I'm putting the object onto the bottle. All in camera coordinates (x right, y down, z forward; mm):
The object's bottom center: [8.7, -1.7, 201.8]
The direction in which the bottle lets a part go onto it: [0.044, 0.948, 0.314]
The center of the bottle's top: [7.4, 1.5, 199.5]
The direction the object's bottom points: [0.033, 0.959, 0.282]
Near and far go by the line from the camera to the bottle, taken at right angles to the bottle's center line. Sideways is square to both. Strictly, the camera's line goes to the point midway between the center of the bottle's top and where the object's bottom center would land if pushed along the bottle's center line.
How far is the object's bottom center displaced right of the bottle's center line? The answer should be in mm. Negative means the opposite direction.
+1
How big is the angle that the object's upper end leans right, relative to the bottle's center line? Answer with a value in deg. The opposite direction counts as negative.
+0.6
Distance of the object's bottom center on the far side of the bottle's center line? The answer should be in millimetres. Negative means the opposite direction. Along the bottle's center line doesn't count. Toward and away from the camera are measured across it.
+3
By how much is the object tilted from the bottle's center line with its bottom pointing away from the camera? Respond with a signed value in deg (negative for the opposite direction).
-2.0
